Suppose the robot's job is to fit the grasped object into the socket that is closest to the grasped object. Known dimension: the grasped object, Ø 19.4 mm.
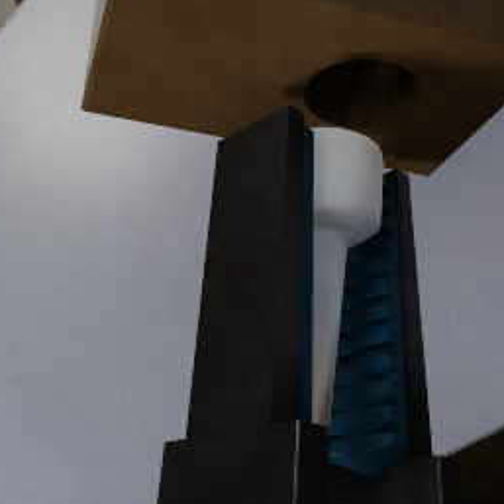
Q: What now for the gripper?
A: Tilt the grasped object's tail end 3° to the right and 3° toward the viewer, pivoting on its leading end. Shift the grasped object 6.5 mm to the right. Then push it straight in.
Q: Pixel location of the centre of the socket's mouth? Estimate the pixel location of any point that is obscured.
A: (361, 95)
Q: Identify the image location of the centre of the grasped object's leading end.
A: (326, 154)
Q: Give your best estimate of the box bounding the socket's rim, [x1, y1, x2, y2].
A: [303, 59, 421, 126]
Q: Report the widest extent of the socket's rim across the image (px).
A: 118 px
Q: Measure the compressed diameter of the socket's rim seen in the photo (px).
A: 67 px
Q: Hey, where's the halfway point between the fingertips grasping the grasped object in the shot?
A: (316, 163)
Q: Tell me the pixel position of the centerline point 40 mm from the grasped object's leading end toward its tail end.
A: (315, 385)
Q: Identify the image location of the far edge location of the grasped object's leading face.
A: (328, 179)
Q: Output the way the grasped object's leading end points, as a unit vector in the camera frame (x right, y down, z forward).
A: [0.08, -0.91, 0.41]
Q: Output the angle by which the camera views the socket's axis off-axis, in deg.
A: 55°
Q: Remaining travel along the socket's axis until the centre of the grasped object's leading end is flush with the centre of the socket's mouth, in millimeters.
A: 11.9 mm
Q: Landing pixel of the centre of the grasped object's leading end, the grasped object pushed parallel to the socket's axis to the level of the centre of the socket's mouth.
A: (325, 97)
